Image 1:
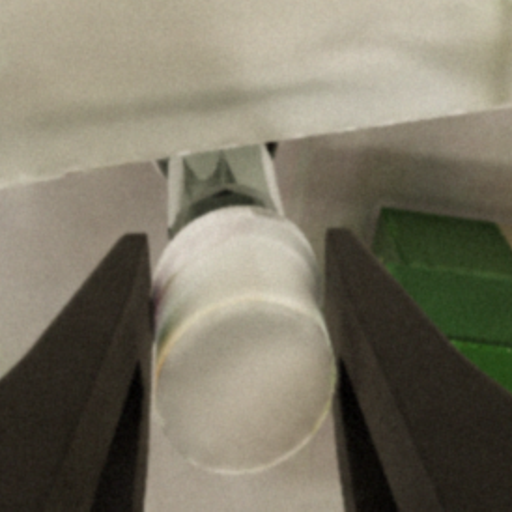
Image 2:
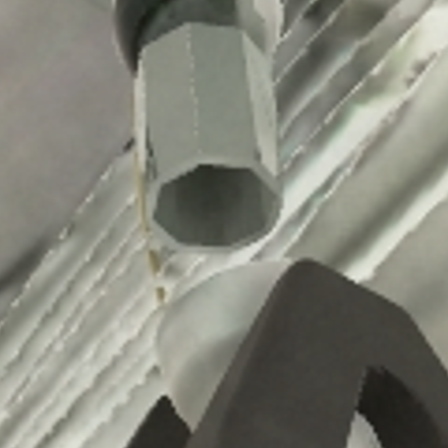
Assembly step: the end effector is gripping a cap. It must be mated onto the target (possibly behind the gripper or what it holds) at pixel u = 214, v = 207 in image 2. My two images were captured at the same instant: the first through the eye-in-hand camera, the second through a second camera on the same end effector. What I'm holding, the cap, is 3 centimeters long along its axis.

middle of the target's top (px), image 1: (227, 234)
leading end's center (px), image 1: (233, 283)
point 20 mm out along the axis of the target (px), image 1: (235, 321)
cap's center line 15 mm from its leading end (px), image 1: (238, 329)
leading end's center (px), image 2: (240, 316)
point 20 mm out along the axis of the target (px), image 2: (229, 347)
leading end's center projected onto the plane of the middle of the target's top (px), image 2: (228, 213)
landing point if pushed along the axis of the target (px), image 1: (227, 222)
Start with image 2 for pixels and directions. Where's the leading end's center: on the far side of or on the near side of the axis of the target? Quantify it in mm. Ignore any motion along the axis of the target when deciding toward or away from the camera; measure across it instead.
1.3 mm to the far side
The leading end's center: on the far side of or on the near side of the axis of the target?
far side
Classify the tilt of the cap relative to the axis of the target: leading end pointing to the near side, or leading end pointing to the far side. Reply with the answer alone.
near side
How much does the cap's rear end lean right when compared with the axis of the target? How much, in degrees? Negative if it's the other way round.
12
